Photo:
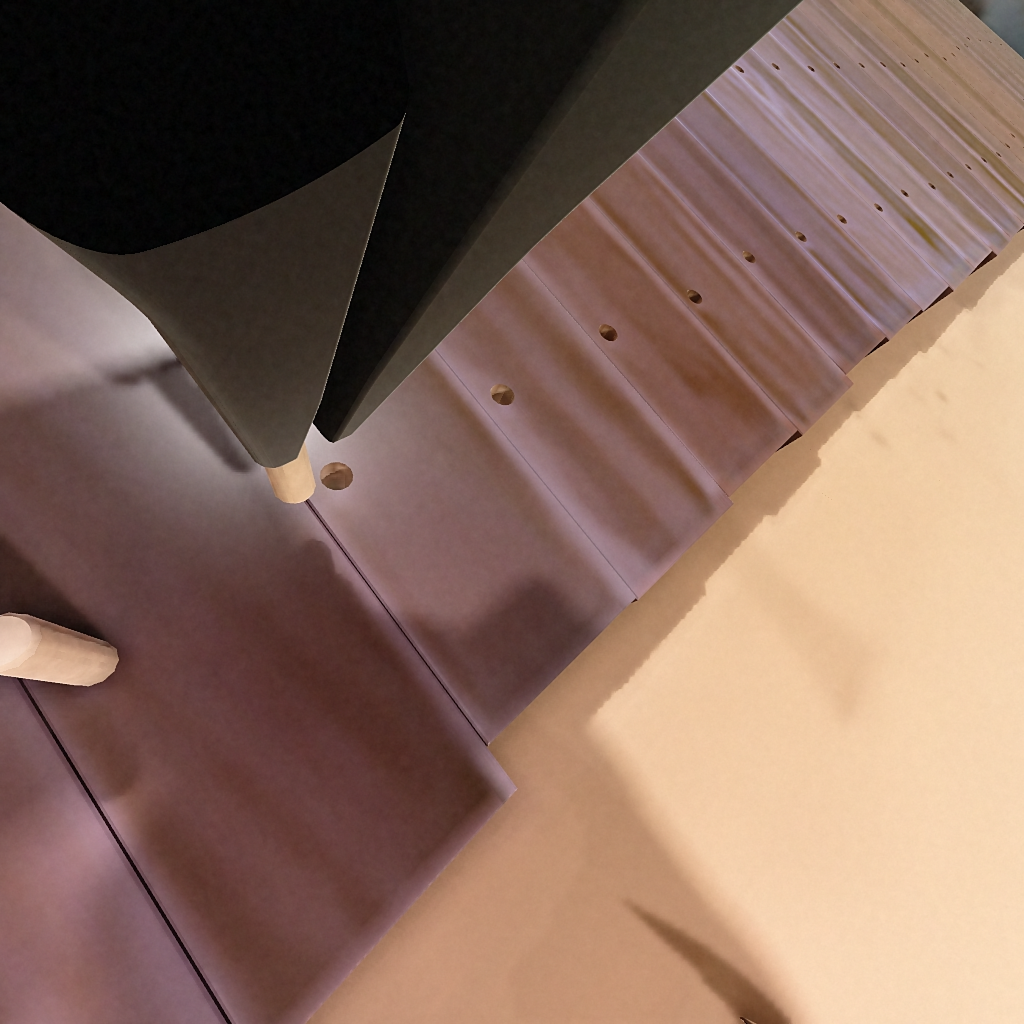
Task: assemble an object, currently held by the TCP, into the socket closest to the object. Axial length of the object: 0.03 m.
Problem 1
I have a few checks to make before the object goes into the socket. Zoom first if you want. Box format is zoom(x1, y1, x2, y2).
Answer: zoom(200, 430, 410, 640)
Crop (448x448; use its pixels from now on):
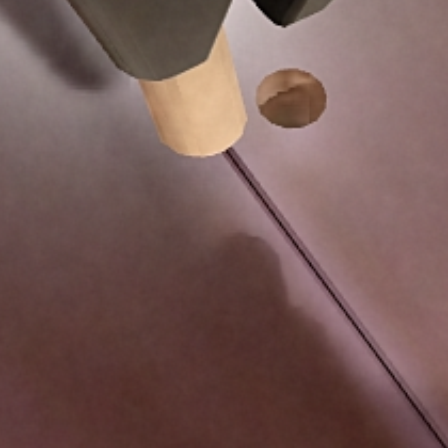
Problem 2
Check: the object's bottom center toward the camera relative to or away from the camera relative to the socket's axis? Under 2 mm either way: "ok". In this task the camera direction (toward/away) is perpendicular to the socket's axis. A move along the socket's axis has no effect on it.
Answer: Toward
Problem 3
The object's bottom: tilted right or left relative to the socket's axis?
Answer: Right
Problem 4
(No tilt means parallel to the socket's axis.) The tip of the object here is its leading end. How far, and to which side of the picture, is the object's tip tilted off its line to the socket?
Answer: 6° to the right
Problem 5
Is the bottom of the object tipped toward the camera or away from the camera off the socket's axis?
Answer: Toward
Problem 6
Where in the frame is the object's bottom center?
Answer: (204, 129)
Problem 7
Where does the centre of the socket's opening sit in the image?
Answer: (291, 98)
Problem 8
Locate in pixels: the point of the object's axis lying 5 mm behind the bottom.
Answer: (189, 80)
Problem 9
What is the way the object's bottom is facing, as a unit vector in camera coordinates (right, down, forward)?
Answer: [-0.17, 0.58, 0.80]
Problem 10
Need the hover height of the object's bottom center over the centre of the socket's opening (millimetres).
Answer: 9.6
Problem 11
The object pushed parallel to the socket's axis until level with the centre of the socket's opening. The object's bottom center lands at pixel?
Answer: (213, 182)
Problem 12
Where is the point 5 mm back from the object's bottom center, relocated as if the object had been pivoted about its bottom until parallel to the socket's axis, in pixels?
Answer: (198, 95)
